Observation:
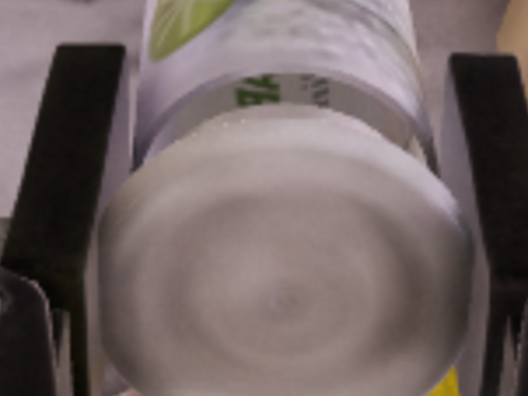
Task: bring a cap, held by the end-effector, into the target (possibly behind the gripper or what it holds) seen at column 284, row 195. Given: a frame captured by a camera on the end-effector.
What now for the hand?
Shift the cap 1.5 mm toward the camera. Then slide it straight in.

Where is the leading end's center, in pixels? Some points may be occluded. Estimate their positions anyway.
[282, 226]

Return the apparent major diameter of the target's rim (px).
291 px

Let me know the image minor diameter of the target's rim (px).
232 px

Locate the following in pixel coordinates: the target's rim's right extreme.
[431, 189]

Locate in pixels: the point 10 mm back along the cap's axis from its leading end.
[282, 295]

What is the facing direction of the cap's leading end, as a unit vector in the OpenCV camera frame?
[0.00, -0.45, 0.89]

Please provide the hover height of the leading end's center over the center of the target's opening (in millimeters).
2.7 mm

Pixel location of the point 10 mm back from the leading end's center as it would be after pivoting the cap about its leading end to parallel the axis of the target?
[285, 297]

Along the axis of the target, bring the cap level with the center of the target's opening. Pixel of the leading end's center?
[282, 208]
